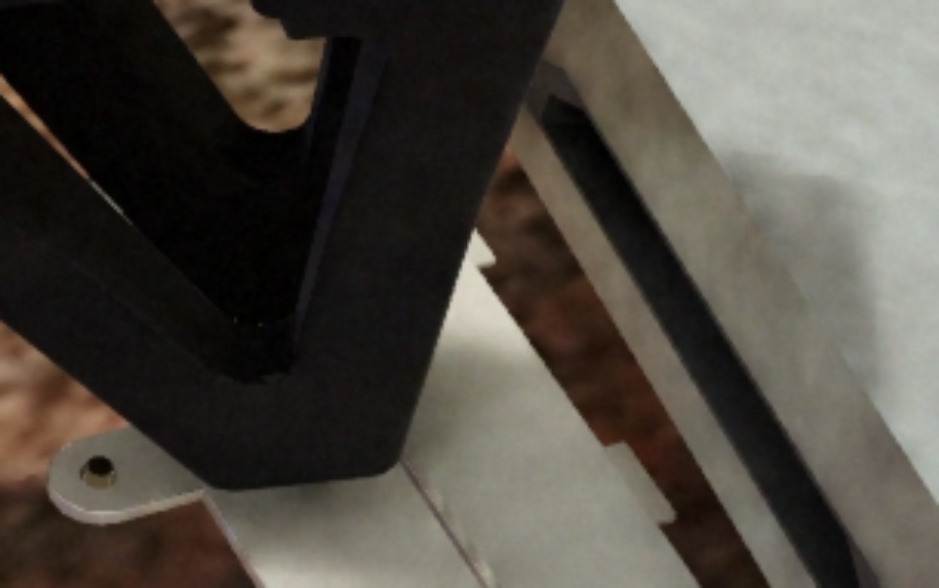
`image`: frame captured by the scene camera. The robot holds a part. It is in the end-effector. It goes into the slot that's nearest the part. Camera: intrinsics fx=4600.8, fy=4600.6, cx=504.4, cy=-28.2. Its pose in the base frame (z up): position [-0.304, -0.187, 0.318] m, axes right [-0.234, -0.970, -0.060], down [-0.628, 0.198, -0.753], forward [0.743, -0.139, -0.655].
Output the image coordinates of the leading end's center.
(559, 351)
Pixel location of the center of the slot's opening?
(698, 339)
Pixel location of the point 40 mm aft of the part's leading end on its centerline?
(98, 479)
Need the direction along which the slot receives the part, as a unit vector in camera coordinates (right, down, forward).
[0.89, 0.01, 0.46]
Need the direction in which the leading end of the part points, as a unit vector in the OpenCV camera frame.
[0.86, -0.20, 0.48]
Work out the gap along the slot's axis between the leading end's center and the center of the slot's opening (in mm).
3.3 mm
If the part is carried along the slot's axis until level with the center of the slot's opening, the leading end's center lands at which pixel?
(596, 350)
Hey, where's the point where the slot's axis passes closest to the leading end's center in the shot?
(660, 340)
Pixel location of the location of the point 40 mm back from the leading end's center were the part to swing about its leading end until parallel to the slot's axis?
(82, 368)
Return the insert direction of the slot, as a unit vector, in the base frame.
[0.13, -0.92, -0.36]
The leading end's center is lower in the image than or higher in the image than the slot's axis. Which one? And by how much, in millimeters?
Lower, 0.6 mm
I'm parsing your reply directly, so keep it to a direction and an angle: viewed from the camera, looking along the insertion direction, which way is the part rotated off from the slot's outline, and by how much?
clockwise 4°
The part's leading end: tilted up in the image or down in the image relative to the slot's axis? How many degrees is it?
Up, 12 degrees
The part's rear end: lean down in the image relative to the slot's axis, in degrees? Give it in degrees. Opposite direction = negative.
12
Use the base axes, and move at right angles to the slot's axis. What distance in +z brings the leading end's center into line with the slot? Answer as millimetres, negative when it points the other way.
10.3
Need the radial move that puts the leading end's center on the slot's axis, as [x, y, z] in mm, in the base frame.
[-11.0, -5.6, 10.3]
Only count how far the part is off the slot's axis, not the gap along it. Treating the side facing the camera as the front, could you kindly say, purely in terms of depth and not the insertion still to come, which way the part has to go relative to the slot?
Toward the front
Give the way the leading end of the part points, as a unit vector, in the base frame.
[0.28, -0.94, -0.22]
